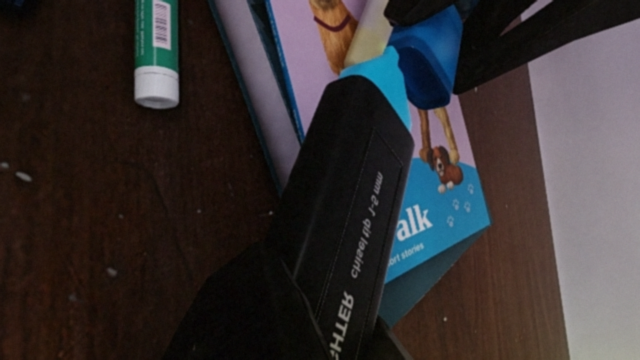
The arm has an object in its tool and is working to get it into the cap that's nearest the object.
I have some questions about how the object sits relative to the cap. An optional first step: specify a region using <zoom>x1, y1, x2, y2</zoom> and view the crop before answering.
<zoom>280, 0, 470, 190</zoom>
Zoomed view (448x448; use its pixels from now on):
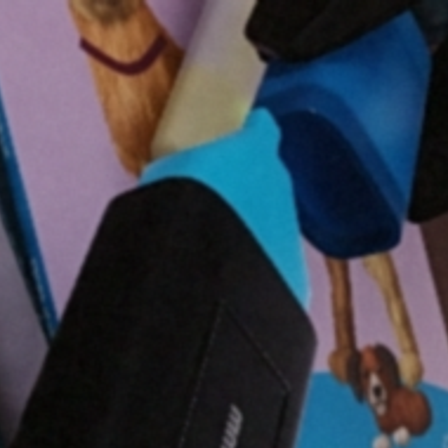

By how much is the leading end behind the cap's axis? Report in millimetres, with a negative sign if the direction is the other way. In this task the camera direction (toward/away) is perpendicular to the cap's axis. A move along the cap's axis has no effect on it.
-14.1

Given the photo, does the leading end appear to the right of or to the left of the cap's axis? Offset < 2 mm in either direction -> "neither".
left

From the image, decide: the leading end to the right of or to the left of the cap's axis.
left

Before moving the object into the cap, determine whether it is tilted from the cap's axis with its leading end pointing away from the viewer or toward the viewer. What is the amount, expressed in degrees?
away, 6°
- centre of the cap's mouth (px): [323, 191]
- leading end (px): [265, 119]
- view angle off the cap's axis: 48°
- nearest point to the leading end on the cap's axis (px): [316, 218]
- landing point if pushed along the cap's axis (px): [274, 91]
